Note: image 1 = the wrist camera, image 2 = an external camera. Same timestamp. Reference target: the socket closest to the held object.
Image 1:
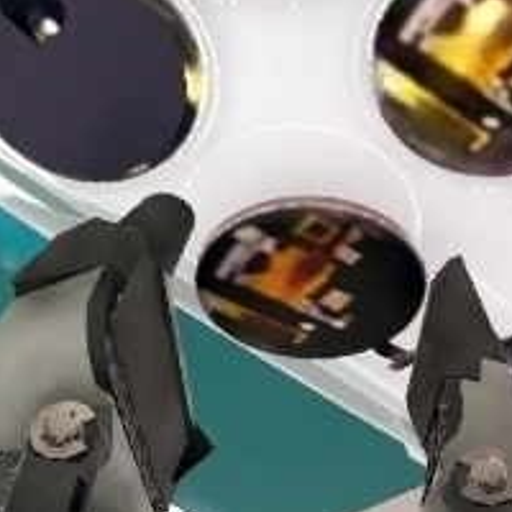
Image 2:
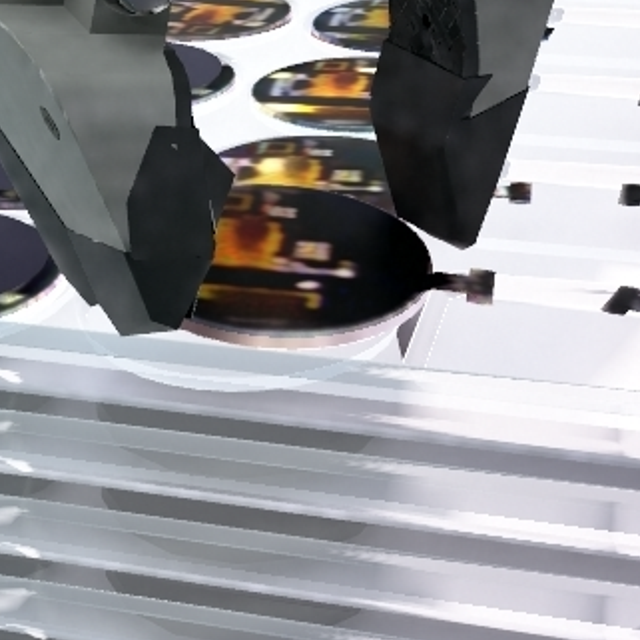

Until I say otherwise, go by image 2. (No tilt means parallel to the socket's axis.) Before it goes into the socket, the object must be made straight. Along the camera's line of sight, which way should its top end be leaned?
Away from the camera

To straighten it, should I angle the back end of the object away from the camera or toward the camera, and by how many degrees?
Away from the camera, 5 degrees

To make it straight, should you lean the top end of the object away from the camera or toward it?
away

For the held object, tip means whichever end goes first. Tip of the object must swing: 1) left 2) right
2

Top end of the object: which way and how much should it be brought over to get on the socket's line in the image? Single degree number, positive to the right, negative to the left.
-3°

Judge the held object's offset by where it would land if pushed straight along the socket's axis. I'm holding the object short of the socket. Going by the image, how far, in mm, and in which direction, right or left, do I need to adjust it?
5.3 mm, left

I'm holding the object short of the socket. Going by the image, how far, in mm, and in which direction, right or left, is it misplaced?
5.3 mm, right

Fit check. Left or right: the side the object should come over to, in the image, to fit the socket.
Left

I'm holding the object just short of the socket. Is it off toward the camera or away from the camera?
It's off toward the camera.
